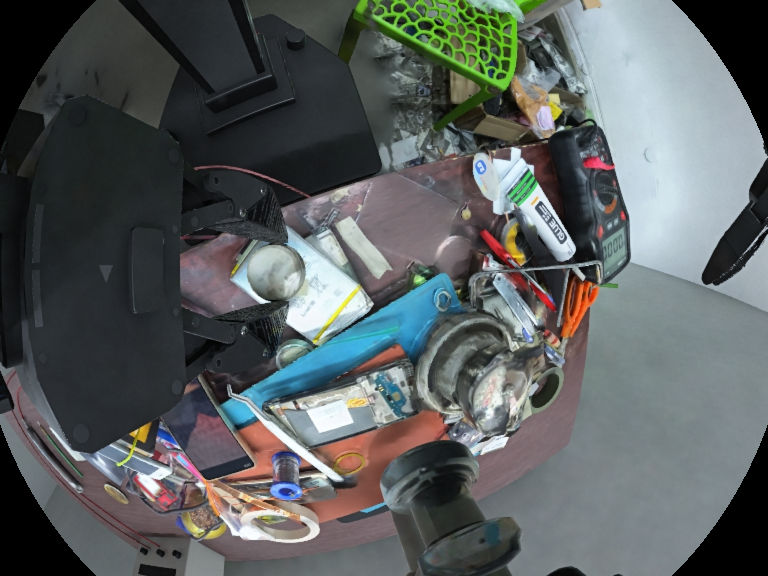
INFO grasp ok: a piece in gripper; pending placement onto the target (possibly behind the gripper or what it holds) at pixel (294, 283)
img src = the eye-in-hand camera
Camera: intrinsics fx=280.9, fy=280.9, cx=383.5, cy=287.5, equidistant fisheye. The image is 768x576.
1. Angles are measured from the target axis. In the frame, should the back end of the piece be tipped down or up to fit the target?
down
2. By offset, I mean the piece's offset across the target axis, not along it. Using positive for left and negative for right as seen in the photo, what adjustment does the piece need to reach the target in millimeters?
-9.4 mm
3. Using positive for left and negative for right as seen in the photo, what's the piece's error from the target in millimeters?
+9.4 mm
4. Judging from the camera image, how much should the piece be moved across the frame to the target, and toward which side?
9.4 mm toward the right
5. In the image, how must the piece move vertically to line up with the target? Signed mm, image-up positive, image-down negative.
-15.5 mm
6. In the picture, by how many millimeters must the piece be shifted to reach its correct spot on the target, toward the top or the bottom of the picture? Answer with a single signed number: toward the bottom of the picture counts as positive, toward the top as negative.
+15.5 mm
